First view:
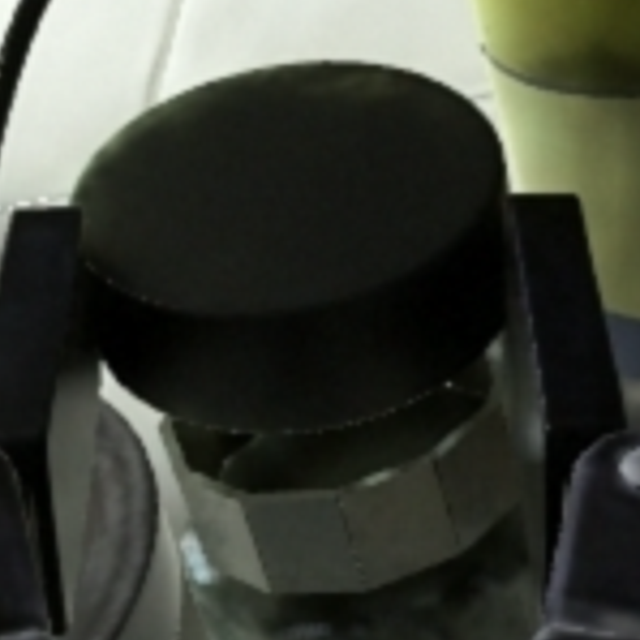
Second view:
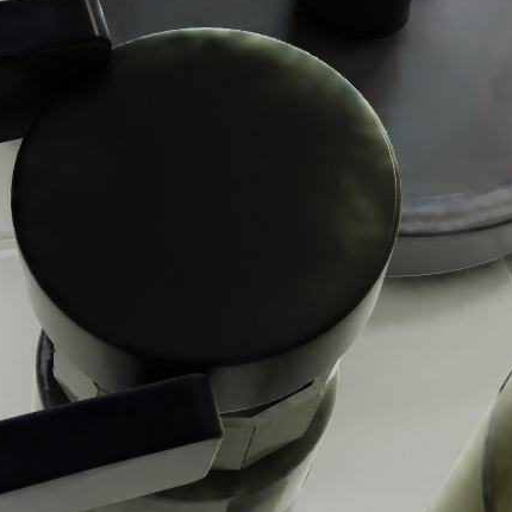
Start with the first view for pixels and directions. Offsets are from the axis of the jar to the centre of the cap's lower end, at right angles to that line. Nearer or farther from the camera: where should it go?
farther
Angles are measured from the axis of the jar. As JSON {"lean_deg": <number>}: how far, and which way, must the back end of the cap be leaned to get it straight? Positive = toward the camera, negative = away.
{"lean_deg": -9}
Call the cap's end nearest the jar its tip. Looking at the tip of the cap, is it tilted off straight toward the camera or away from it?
Away
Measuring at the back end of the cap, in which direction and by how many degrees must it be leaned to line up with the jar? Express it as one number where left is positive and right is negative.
+4°
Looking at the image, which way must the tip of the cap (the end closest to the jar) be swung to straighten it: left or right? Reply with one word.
right
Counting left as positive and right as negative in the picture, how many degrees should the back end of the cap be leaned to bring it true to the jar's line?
4°
